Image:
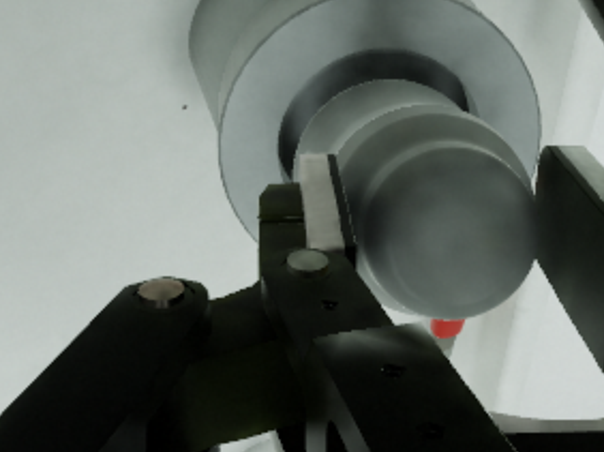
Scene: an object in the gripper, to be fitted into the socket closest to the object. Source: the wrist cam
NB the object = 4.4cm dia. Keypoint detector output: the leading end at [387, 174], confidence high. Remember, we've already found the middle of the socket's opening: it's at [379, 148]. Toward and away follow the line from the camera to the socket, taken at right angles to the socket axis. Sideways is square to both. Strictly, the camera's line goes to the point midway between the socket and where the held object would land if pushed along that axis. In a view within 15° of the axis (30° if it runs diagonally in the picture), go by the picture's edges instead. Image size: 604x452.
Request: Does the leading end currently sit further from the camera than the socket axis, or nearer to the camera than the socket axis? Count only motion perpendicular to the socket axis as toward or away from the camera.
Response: further
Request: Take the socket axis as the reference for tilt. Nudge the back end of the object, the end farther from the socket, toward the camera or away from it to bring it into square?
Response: Away from it
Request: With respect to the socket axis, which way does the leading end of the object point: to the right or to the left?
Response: left
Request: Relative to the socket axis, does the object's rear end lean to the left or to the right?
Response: right
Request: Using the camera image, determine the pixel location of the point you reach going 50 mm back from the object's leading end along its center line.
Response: [431, 215]
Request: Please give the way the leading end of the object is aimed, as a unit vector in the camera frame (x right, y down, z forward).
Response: [-0.02, -0.14, 0.99]
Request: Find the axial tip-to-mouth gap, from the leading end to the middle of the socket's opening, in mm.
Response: 7 mm
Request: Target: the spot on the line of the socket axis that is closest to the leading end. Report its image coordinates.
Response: [384, 159]
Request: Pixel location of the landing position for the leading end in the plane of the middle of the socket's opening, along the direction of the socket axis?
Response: [383, 163]
